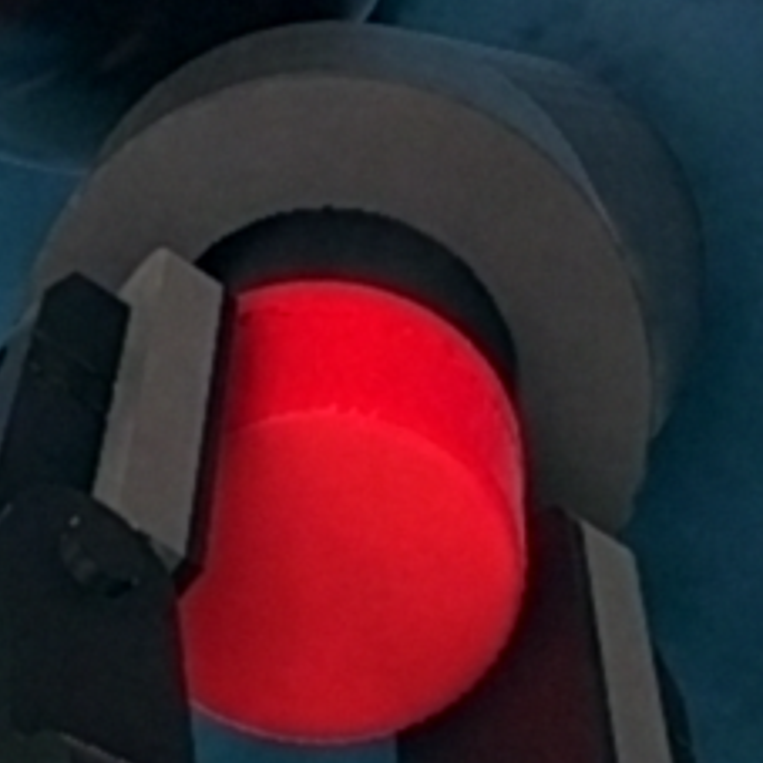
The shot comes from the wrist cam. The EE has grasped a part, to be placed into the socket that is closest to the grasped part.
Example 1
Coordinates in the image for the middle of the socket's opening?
[332, 395]

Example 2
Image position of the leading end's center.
[323, 454]

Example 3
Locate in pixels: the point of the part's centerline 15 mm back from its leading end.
[316, 569]

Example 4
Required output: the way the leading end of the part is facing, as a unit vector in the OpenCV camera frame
[0.02, -0.31, 0.95]

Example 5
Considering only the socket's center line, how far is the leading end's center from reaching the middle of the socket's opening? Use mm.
10.9 mm

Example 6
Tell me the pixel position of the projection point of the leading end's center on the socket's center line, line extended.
[330, 433]

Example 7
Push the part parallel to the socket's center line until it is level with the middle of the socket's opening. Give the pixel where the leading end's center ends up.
[325, 414]

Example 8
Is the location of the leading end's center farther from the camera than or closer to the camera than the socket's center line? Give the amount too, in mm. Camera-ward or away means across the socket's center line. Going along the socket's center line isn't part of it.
farther, 1.7 mm

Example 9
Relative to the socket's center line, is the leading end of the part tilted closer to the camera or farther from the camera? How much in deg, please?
closer, 16°

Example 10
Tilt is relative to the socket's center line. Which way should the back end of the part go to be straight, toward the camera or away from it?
Toward the camera, by 16°.

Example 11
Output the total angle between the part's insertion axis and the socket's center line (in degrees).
16°
